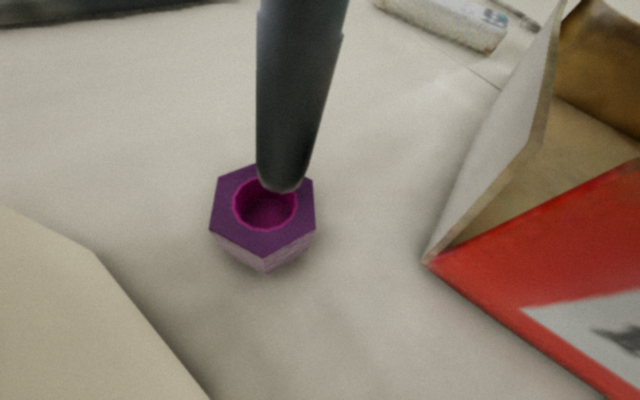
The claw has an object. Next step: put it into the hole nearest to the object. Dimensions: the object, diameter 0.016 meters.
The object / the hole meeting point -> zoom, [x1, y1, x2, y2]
[130, 0, 400, 270]
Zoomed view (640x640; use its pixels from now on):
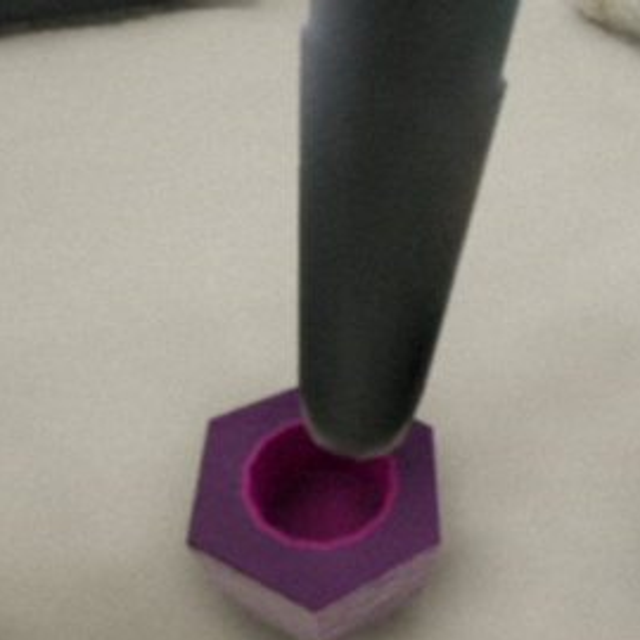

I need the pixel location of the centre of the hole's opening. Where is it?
[321, 477]

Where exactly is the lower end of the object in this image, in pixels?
[356, 422]

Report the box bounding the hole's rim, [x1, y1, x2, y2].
[248, 421, 390, 541]

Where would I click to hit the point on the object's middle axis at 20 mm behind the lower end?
[372, 301]

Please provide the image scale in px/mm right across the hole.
6.7

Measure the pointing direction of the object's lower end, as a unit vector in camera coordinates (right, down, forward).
[-0.23, 0.58, 0.78]

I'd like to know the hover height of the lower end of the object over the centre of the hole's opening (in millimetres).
12.0 mm

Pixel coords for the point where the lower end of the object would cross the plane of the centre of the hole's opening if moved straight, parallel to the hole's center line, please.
[355, 466]

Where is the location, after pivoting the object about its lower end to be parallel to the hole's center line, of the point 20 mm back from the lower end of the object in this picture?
[358, 313]

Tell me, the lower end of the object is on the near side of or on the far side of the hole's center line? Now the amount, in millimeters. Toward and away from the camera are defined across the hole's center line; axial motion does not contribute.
far side, 1.8 mm

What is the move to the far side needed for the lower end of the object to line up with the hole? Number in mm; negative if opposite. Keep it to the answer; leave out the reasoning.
-1.8

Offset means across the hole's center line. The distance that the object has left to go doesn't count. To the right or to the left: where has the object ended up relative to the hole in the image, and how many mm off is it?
To the right, 5.2 mm

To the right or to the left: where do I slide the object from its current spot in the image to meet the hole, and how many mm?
To the left, 5.2 mm

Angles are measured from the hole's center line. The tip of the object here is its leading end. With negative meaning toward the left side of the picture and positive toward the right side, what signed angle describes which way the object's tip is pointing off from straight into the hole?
-5°

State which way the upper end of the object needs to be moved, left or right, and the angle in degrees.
Left, 5 degrees

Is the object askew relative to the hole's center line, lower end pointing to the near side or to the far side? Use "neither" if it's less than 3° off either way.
near side

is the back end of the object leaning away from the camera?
yes

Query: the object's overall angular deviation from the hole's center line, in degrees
7°
